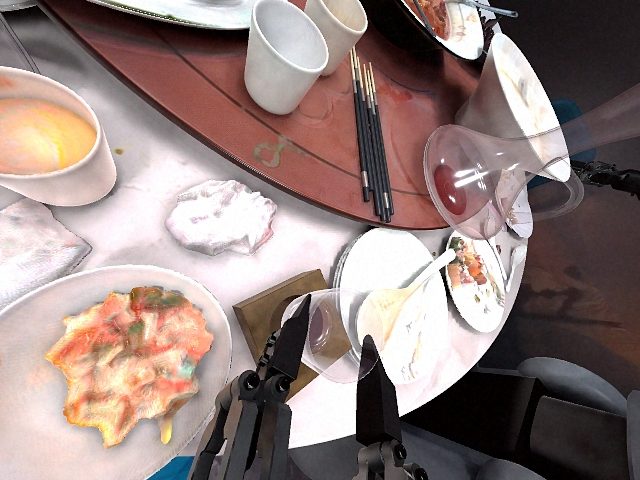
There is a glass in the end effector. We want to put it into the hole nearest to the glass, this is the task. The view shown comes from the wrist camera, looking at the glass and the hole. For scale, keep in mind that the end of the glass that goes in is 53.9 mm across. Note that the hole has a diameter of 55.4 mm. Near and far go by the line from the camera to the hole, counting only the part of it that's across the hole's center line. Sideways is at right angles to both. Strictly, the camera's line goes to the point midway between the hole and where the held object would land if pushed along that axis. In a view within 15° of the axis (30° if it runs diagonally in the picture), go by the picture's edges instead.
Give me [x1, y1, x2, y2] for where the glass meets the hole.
[210, 240, 380, 410]
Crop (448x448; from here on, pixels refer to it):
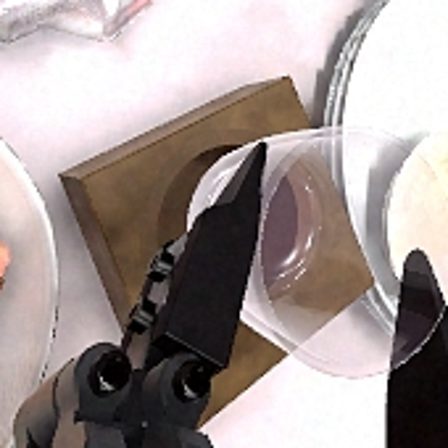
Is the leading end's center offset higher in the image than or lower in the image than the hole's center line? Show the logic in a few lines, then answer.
Leading end at [258, 220], hole at [231, 223]
Gap along the axis ≈ 20.0 mm
Pushed straight in, it lands at [233, 215]
Its miss has a component of 7.9 px up in the image
Scale that way ≈ 2.95 px/mm
Offset = 7.9 / 2.95 = 2.7 mm
Answer: Higher
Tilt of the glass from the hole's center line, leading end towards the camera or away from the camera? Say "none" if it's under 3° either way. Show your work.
Leading end at [258, 220]
50 mm back along its center line: [326, 236]
If it were straight, that would be at [343, 240]
The difference has a component of 16.7 px towards the camera
At about 3.2 px/mm, that's 16.7 / 3.2 = 5.2 mm
Its tail end leans asin(5.2 / 50) = 6° that way, so its leading end points away from the camera
Answer: Away
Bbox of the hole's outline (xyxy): [157, 144, 297, 307]
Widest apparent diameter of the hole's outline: 165 px
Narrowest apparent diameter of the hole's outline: 139 px
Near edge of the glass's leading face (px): [189, 204]
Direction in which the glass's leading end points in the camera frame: [-0.40, 0.25, 0.88]
